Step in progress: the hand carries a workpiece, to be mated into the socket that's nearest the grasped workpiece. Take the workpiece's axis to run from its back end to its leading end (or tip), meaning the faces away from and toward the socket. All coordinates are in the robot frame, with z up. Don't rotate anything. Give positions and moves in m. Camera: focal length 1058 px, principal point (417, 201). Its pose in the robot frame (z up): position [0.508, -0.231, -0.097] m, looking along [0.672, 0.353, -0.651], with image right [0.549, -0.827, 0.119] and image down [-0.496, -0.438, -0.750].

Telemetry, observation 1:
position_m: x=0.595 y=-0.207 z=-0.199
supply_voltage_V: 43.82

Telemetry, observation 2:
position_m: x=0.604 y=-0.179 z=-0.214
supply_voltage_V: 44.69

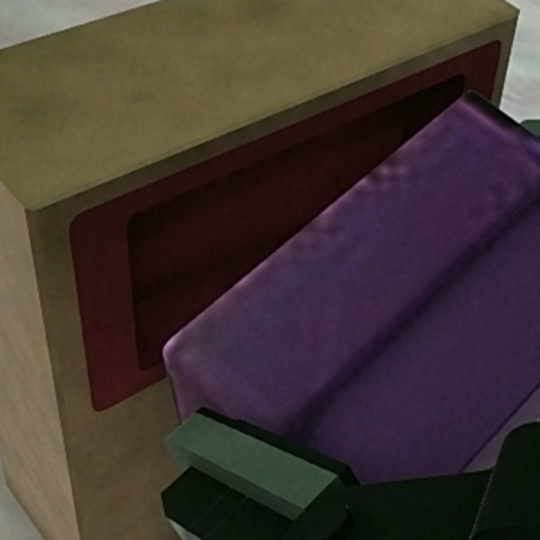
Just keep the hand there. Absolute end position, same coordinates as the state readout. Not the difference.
x=0.604 y=-0.179 z=-0.214
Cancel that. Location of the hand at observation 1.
x=0.595 y=-0.207 z=-0.199
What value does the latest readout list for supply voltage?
44.69 V
